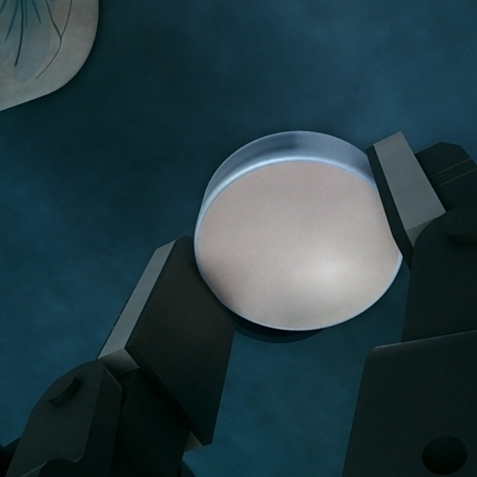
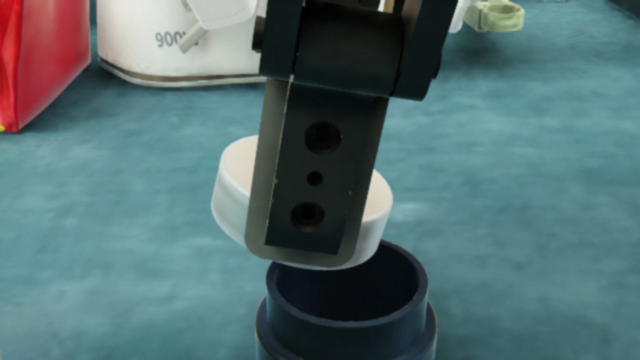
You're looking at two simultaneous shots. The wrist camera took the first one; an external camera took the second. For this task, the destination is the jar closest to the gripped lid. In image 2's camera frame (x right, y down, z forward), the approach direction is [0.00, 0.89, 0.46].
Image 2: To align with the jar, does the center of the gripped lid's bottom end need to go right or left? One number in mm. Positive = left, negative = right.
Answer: -11.6

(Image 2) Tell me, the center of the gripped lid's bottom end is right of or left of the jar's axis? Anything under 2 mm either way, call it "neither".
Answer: Left

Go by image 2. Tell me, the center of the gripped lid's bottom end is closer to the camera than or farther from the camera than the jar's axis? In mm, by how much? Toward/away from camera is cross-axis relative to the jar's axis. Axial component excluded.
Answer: 12.8 mm farther

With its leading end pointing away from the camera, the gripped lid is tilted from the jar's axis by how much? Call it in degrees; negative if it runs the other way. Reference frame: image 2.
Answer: 0

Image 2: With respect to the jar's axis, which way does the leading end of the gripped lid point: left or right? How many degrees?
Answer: 14 degrees left

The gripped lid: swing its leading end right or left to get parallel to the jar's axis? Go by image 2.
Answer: Right
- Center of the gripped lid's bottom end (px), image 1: (296, 221)
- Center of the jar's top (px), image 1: (272, 276)
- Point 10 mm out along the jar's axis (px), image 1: (265, 295)
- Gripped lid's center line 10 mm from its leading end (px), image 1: (297, 247)
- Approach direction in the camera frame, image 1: [0.20, -0.33, 0.92]
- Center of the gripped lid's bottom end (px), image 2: (296, 218)
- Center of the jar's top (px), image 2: (346, 275)
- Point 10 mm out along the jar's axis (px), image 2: (347, 237)
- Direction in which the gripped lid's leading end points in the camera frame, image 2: [-0.25, 0.86, 0.44]
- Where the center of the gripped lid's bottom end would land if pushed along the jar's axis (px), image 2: (296, 244)
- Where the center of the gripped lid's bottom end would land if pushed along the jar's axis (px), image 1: (299, 211)
